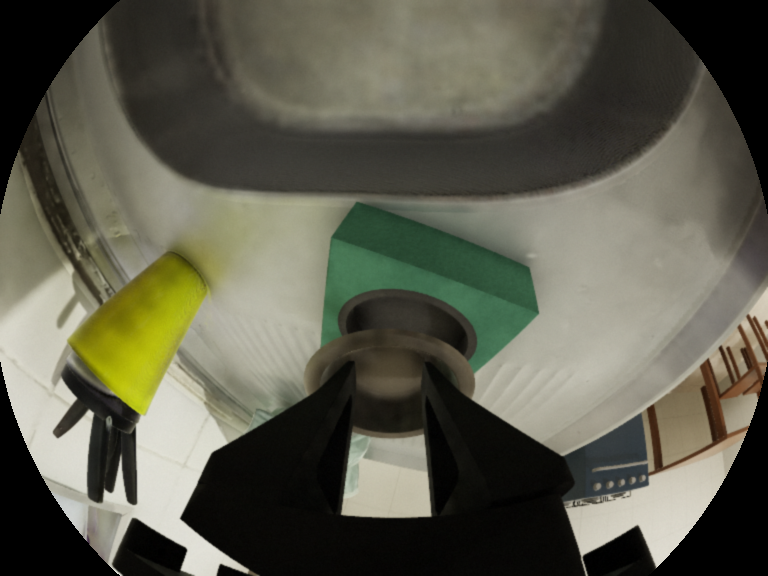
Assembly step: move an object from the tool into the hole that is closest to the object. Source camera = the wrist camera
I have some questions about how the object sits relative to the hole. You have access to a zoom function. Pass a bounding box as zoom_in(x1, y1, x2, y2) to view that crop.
zoom_in(300, 240, 520, 460)
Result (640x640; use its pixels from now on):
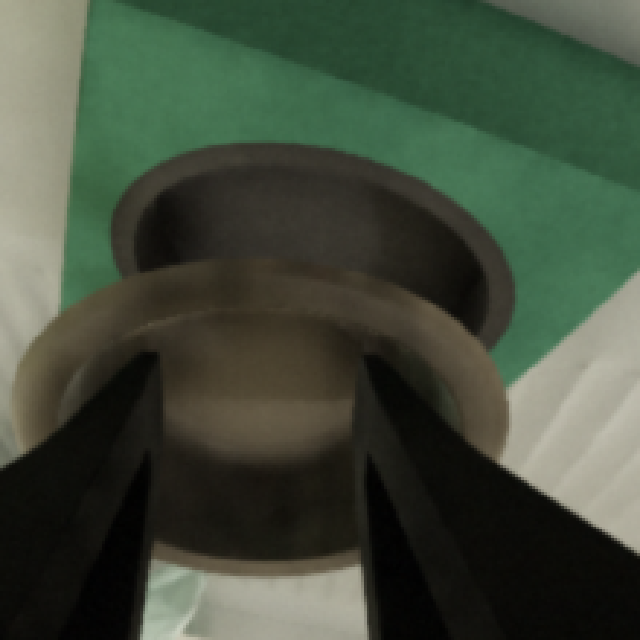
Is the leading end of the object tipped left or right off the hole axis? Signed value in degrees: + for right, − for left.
-9
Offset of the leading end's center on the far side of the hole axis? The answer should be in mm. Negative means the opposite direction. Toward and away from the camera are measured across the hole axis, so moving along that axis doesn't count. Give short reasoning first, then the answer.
Leading end at x=261, y=370, hole at x=306, y=291
Gap along the axis ≈ 9.9 mm
Pushed straight in, it lands at x=275, y=318
Its miss has a component of 32.9 px to the far side
Scale that way ≈ 3.44 px/mm
Offset = 32.9 / 3.44 = 9.6 mm
Answer: 9.6
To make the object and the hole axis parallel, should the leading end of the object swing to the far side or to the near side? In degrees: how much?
Near side, 18 degrees
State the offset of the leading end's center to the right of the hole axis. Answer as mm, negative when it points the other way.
-3.6
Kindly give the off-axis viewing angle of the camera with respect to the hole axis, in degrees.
56 degrees
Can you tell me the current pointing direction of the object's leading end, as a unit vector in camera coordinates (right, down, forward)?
[0.05, -0.48, 0.88]
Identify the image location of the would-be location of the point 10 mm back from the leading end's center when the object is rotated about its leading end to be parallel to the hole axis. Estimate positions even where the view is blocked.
x=245, y=427
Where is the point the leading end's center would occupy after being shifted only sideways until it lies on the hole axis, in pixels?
x=292, y=347
